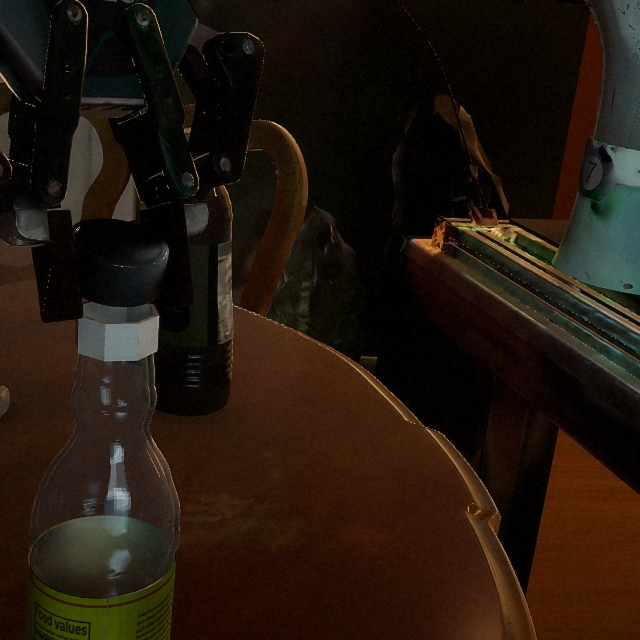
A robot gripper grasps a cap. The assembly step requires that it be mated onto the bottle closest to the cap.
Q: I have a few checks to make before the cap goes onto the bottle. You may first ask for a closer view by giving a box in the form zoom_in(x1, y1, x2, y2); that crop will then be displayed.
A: zoom_in(40, 200, 190, 350)
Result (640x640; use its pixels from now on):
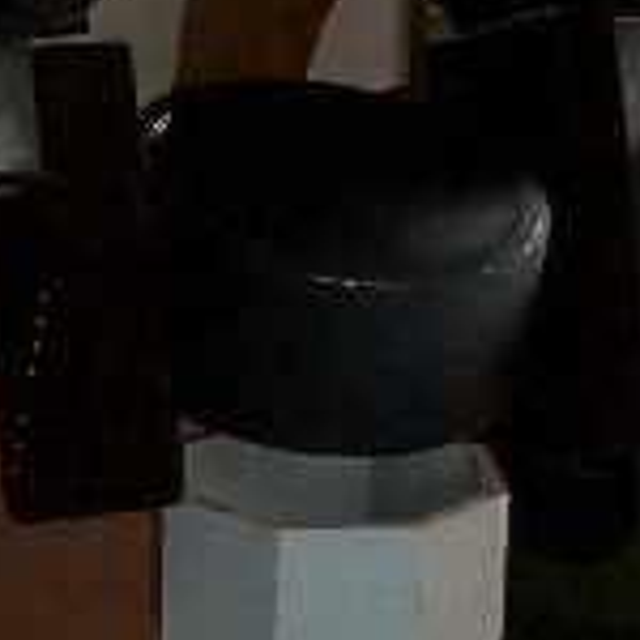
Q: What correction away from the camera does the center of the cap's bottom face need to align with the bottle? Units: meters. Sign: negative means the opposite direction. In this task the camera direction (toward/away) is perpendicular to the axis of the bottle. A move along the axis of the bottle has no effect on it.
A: -0.0078
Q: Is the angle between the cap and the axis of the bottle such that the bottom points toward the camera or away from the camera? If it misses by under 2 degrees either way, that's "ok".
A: away
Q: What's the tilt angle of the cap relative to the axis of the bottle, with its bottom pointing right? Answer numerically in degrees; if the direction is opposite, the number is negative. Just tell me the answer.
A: -6
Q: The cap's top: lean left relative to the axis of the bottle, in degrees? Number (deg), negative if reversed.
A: -6
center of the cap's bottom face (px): (307, 353)
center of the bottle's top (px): (332, 469)
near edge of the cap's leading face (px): (297, 459)
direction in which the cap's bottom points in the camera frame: [-0.25, 0.84, 0.48]
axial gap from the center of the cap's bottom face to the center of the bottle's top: 0.0076 m
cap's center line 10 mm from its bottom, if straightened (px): (312, 239)
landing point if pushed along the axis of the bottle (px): (304, 438)
